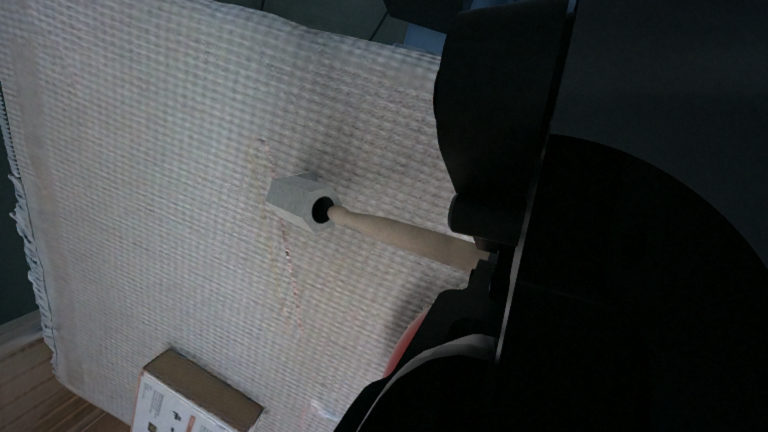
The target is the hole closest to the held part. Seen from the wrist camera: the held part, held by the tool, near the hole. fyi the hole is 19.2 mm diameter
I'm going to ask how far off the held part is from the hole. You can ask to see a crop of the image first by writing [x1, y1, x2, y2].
[280, 150, 380, 250]
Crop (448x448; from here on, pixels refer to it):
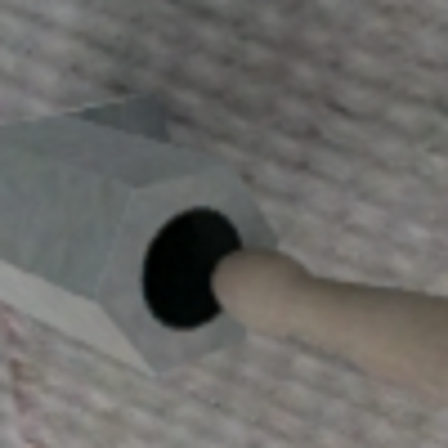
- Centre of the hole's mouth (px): (194, 269)
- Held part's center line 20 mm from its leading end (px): (306, 303)
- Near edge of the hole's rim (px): (149, 252)
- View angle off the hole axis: 40°
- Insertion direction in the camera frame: [-0.76, -0.25, 0.60]
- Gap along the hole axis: 1 mm
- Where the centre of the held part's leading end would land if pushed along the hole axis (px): (220, 274)
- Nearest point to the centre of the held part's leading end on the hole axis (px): (197, 270)
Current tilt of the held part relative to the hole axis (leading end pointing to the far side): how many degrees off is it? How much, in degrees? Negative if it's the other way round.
-1
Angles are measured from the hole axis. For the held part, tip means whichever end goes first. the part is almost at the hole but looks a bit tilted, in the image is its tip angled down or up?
its tip is angled down.
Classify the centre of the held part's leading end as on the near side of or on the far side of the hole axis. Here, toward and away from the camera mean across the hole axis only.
Far side
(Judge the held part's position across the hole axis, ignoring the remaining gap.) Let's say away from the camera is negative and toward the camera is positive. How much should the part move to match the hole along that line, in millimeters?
+5 mm
